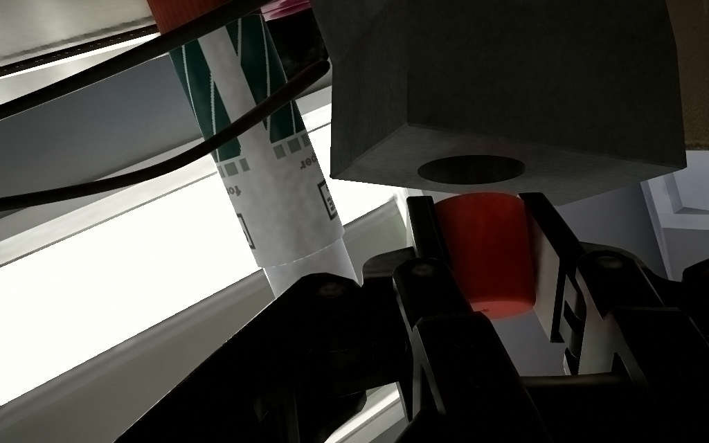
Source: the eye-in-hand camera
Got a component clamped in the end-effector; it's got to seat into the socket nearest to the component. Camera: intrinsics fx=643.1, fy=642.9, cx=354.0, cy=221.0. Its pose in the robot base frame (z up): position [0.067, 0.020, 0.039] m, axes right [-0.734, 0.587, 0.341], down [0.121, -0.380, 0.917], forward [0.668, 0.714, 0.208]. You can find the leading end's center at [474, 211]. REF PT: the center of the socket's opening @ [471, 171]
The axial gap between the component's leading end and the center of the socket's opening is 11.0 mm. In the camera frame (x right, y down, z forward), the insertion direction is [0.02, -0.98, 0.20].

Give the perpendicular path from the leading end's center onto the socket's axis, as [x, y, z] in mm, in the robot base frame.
[0.5, -0.2, -0.1]
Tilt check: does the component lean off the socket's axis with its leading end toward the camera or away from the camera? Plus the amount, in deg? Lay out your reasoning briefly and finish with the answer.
If it were straight, the component would be seen about 78° from end-on
It's seen about 70° from end-on
Its tail end leans 78 - 70 = 8° toward the camera, so its leading end points away from the camera
Answer: Away, 8°
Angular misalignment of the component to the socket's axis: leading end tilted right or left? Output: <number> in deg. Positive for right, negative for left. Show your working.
Leading end at [474, 211]
20 mm back along its center line: [482, 285]
If it were straight, that would be at [475, 288]
The difference has a component of 6.6 px right
At about 4.03 px/mm, that's 6.6 / 4.03 = 1.6 mm
Its tail end leans asin(1.6 / 20) = 5° that way, so its leading end points left
Answer: -5
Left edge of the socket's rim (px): [417, 172]
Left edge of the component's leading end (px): [423, 216]
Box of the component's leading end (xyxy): [423, 191, 525, 228]
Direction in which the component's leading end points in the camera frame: [-0.04, -0.94, 0.35]
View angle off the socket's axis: 74°
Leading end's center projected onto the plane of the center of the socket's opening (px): [473, 170]
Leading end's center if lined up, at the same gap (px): [472, 211]
